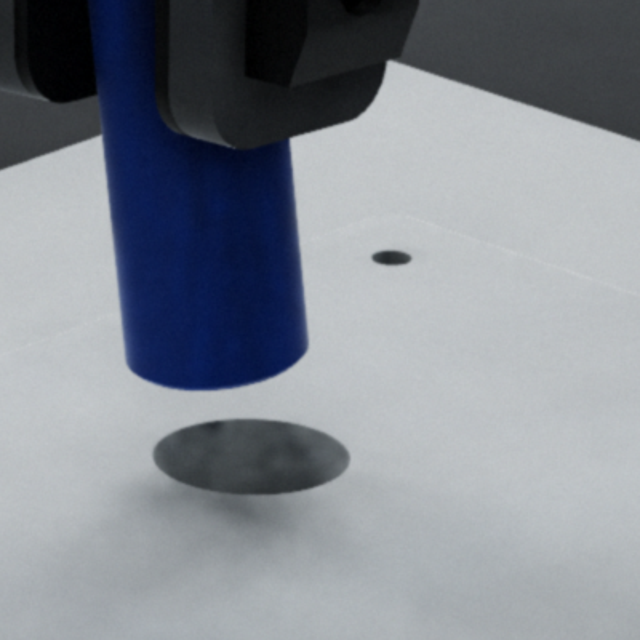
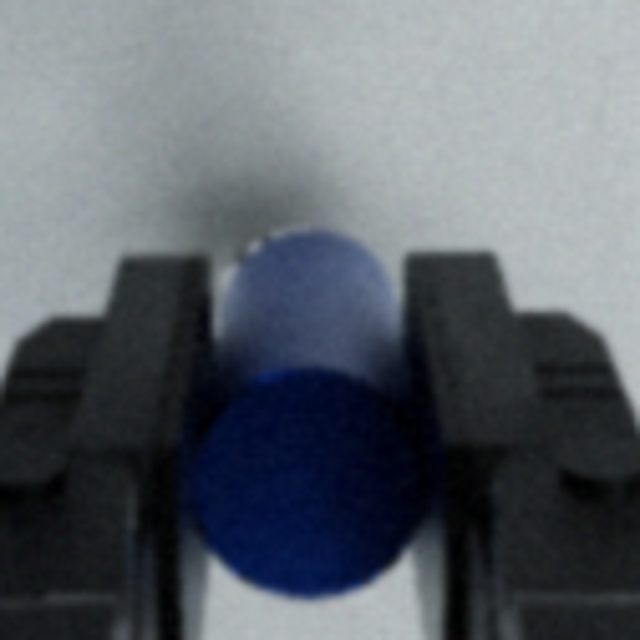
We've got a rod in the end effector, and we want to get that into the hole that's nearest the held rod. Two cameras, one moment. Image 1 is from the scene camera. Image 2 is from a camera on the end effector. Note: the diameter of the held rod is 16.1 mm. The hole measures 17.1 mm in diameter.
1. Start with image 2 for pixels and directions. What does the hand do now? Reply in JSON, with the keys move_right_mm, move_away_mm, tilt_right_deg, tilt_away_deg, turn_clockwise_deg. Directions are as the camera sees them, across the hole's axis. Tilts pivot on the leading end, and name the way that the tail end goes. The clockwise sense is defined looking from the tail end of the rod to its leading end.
{"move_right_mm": -0.4, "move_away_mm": 3.6, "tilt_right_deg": -2, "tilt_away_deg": 6, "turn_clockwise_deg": 0}
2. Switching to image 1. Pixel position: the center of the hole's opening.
x=251, y=455
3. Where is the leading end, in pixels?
x=217, y=355
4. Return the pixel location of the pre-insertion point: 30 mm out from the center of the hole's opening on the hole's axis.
x=258, y=135
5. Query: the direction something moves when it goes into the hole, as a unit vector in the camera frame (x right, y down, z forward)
[-0.02, 0.92, 0.39]
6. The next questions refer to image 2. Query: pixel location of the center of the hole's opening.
x=306, y=315
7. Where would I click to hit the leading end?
x=311, y=315
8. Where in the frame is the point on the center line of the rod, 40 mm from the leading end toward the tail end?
x=308, y=445
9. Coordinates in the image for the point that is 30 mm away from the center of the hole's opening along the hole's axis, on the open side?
x=281, y=433
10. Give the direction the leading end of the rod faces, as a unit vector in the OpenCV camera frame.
[0.03, -0.12, 0.99]
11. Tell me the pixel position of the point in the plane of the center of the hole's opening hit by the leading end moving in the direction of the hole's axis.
x=318, y=281
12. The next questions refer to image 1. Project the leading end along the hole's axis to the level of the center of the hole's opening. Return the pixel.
x=215, y=462
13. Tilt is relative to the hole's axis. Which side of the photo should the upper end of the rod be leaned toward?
The right.
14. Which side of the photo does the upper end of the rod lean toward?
The left.
